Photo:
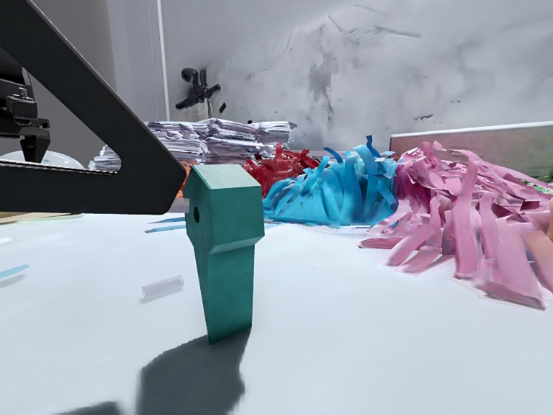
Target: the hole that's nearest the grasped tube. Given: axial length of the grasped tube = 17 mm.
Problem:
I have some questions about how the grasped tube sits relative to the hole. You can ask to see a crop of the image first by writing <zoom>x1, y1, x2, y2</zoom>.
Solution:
<zoom>160, 150, 260, 250</zoom>
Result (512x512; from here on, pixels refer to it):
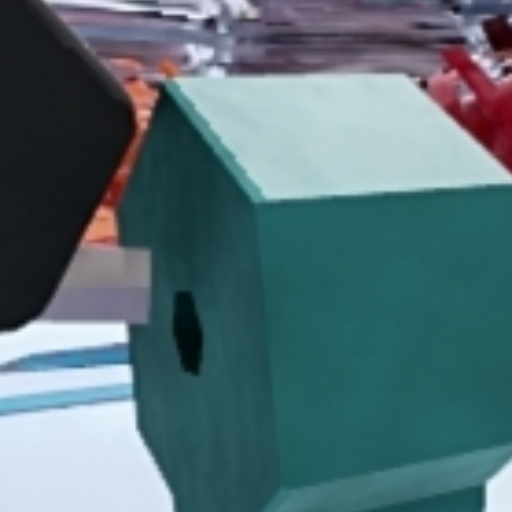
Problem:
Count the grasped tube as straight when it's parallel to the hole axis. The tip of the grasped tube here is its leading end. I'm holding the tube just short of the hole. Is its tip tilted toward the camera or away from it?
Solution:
Toward the camera.
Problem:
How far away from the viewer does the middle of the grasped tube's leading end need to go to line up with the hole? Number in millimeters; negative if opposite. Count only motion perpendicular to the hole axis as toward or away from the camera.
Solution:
1.0
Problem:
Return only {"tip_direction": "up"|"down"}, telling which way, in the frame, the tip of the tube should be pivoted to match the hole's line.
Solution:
{"tip_direction": "up"}
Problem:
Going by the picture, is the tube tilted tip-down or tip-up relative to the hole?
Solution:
tip-down
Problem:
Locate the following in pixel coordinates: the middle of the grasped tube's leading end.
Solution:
(147, 285)
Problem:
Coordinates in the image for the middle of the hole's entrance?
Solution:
(187, 332)
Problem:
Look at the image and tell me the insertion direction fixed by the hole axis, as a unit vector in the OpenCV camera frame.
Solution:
[0.81, -0.11, 0.58]
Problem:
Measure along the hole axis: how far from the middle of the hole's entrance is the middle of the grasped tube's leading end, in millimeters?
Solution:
2.3 mm
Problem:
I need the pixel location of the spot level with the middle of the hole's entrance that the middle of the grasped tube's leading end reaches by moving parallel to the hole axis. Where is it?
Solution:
(186, 281)
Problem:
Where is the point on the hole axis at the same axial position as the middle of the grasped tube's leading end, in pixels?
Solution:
(149, 337)
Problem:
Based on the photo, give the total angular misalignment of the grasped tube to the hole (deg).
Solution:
15°
